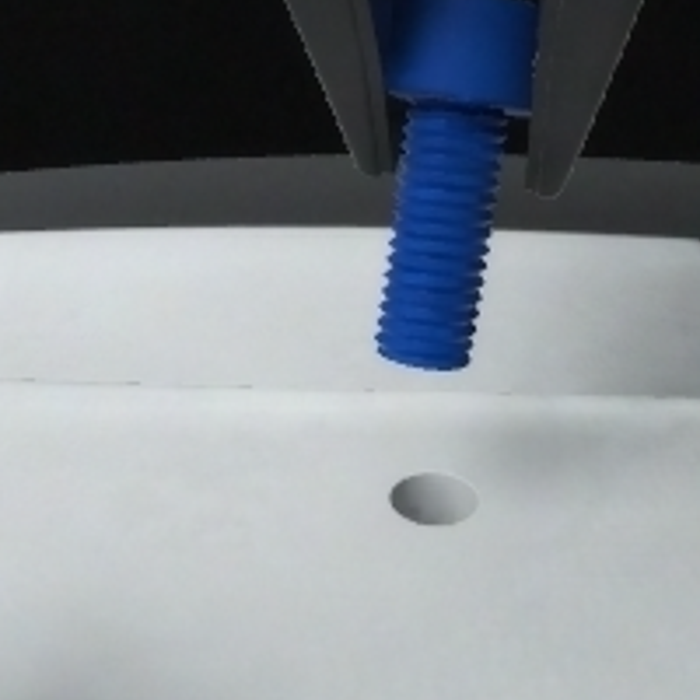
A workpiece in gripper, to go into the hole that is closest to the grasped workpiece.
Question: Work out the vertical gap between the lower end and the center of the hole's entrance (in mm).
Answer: 20 mm
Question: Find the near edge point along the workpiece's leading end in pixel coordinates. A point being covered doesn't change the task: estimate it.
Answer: (421, 369)
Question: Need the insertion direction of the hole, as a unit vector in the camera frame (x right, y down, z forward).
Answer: [0.05, 0.89, 0.46]
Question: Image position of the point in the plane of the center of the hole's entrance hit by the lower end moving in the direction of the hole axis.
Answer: (412, 549)
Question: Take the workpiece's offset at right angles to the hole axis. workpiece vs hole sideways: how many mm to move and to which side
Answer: 2 mm, right
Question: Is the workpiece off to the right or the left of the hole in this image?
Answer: The left
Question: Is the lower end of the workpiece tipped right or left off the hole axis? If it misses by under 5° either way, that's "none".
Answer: left
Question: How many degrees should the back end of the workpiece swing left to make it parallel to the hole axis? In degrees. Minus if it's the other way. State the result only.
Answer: 7
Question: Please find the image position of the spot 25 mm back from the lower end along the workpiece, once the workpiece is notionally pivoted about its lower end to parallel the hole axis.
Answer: (425, 38)
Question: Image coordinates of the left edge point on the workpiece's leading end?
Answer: (372, 347)
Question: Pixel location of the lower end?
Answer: (421, 355)
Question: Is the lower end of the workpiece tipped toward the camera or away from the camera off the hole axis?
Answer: toward
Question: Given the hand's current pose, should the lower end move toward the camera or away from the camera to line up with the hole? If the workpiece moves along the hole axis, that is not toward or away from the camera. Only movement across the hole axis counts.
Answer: away
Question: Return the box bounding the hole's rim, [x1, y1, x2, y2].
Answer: [391, 472, 477, 524]
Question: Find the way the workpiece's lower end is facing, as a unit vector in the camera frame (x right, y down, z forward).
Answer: [-0.11, 0.95, 0.29]
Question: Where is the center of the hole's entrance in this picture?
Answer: (434, 497)
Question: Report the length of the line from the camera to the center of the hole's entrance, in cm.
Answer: 8.3 cm
